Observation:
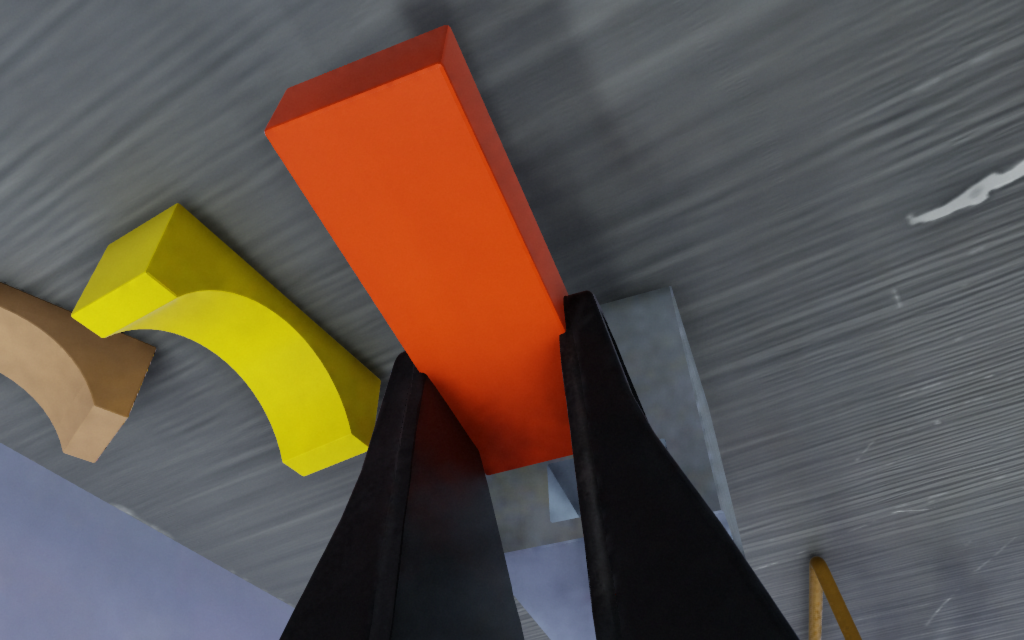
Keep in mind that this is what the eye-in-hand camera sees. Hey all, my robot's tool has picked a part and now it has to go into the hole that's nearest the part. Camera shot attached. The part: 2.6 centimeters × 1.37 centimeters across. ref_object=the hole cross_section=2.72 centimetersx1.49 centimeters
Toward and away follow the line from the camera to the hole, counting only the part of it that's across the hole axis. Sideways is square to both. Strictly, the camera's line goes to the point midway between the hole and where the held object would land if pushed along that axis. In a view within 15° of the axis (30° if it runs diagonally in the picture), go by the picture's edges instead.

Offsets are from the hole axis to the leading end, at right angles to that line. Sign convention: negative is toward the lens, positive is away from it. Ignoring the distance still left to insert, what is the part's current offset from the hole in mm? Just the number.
-2
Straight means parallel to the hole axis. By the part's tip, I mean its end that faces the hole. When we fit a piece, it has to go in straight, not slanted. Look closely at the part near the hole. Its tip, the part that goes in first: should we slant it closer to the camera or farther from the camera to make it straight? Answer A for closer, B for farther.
B
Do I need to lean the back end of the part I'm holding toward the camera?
Yes.
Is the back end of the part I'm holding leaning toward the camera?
No.
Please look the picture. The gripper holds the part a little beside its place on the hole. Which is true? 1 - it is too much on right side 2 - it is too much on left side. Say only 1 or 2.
2
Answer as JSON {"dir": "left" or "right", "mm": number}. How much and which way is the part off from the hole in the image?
{"dir": "left", "mm": 6}
